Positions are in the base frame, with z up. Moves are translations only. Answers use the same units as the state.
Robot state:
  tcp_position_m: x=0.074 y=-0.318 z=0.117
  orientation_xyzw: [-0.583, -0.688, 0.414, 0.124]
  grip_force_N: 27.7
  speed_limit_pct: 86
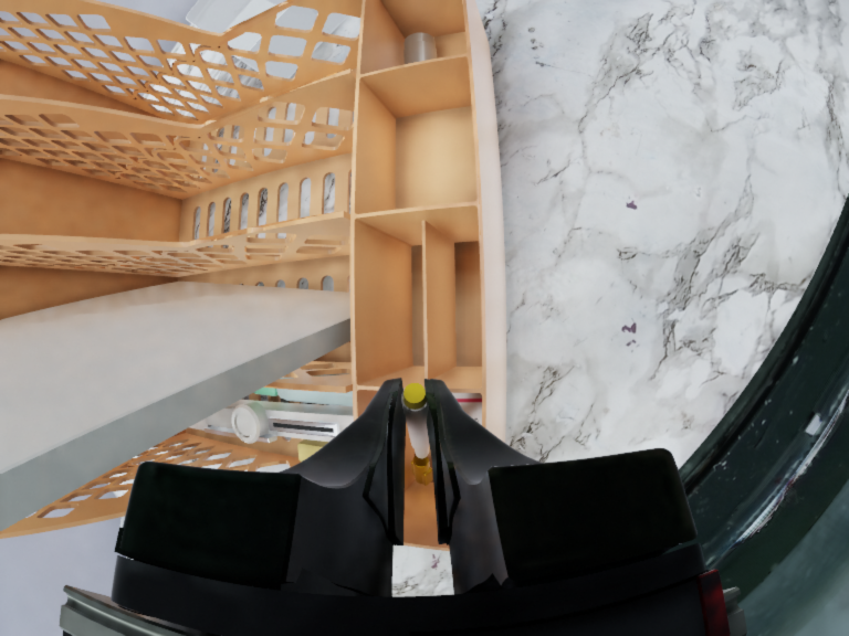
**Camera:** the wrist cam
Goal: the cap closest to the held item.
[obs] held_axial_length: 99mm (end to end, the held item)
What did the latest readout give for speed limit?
86%
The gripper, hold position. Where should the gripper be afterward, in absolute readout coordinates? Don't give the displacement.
x=0.074 y=-0.318 z=0.117
